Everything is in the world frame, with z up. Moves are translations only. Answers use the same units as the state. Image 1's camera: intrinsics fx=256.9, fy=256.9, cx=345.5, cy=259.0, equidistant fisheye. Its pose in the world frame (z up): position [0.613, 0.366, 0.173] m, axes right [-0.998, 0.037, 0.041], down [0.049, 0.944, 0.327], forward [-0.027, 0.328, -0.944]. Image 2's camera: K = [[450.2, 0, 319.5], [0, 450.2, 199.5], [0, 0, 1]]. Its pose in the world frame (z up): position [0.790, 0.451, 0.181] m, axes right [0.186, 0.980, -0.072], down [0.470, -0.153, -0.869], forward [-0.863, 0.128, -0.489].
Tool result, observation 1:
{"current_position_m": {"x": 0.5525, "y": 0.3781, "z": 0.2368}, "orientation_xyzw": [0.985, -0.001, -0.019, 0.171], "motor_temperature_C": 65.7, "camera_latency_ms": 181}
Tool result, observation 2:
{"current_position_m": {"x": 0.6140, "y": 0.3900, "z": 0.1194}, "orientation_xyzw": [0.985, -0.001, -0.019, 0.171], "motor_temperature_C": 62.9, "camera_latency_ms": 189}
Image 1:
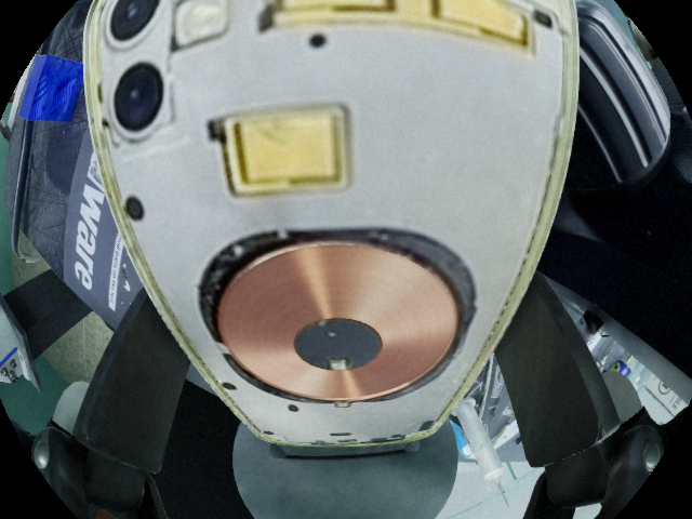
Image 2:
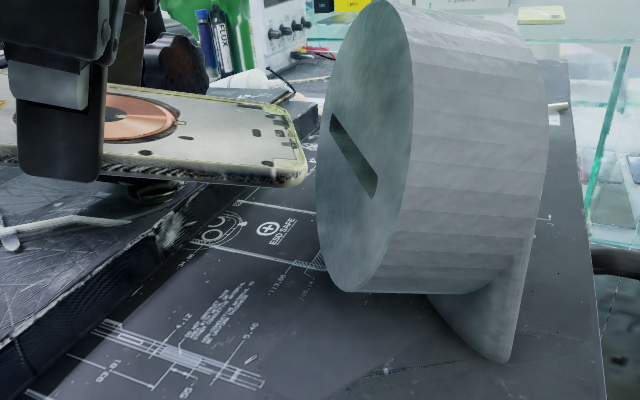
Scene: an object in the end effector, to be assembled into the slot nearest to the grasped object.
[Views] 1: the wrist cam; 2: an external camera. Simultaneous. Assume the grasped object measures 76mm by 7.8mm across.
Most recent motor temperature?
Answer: 62.9 C
